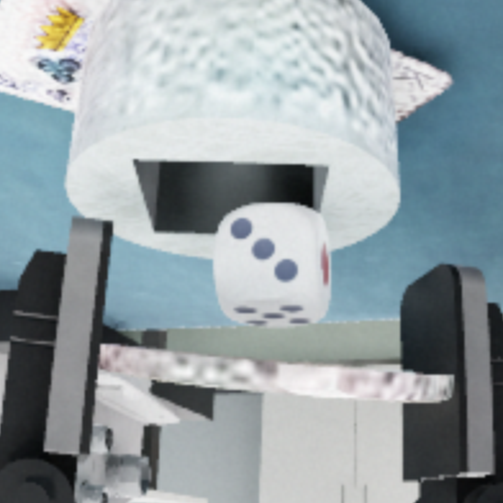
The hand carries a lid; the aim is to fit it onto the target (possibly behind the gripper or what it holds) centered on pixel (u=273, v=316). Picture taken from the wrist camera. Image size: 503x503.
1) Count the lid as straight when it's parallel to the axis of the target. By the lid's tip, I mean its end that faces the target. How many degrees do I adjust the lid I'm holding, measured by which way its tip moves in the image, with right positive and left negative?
-4°

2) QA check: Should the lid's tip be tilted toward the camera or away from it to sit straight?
The tip should be tilted 13° away from the camera.

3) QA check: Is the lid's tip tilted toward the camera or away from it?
The tip is tilted 13° toward the camera.

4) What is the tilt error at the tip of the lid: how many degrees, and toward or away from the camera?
13° toward the camera
